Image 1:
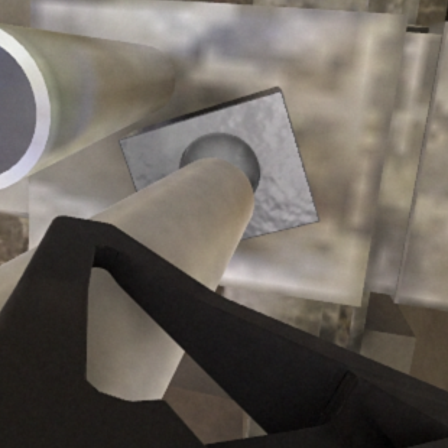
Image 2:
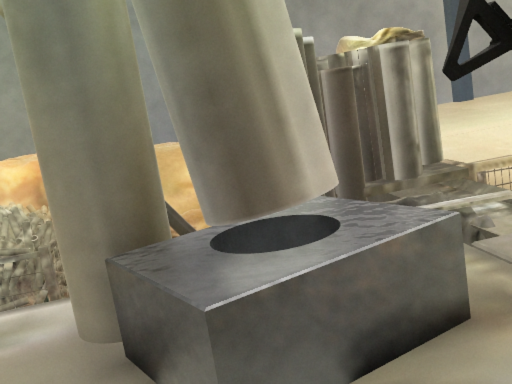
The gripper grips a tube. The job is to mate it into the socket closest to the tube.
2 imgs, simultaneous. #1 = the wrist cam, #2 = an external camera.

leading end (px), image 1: (212, 199)
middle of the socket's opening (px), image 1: (218, 172)
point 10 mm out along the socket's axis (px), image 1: (217, 177)
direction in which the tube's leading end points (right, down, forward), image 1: [0.27, -0.07, 0.96]
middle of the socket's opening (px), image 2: (274, 232)
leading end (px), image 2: (271, 201)
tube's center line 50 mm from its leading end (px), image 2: (224, 53)
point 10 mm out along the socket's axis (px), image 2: (270, 204)
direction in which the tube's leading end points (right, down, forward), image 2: [0.30, 0.95, 0.12]
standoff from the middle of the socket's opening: 0.0134 m
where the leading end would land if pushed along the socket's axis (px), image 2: (278, 240)
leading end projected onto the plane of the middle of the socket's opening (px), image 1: (214, 191)
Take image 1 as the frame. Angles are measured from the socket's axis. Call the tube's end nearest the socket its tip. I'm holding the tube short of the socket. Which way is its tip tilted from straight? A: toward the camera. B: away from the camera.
B
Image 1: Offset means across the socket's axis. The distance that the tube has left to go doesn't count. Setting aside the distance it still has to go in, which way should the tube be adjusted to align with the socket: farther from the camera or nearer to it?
Nearer
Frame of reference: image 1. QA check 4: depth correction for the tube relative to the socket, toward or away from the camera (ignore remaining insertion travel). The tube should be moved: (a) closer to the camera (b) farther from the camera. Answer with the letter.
a
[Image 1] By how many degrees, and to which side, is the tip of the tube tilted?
8° to the right
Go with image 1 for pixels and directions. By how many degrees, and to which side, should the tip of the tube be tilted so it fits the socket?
8° to the left
